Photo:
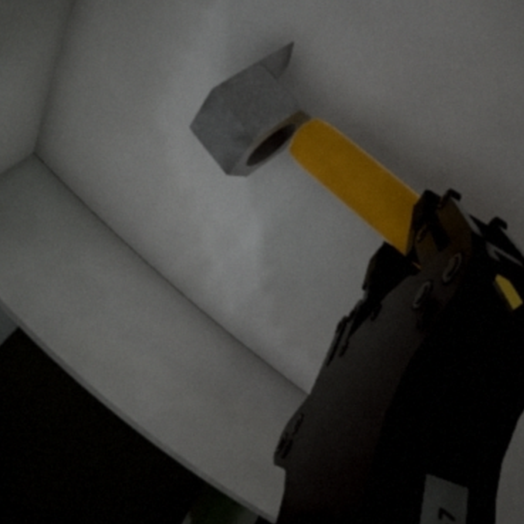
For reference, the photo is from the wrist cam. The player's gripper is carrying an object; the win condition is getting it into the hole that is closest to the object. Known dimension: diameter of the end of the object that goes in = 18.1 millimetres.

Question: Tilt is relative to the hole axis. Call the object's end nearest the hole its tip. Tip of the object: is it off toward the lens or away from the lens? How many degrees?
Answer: Away from the lens, 3°
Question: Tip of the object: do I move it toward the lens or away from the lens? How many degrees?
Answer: Toward the lens, 3°
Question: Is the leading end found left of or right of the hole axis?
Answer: Right
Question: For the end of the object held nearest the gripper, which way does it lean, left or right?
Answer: right
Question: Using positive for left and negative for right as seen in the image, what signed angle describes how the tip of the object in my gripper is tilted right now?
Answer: 10°
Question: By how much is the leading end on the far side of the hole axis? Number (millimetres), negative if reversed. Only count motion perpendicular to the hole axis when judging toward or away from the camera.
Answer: 0.0
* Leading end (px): (300, 132)
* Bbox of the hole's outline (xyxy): [246, 123, 295, 166]
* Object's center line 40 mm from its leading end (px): (387, 205)
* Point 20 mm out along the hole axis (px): (307, 187)
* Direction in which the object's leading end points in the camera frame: [-0.76, -0.64, 0.11]
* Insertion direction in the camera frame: [-0.64, -0.76, 0.05]
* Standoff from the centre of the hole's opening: 3.4 mm
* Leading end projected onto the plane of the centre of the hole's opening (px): (294, 125)
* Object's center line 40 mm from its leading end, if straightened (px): (374, 219)
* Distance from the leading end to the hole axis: 10.6 mm
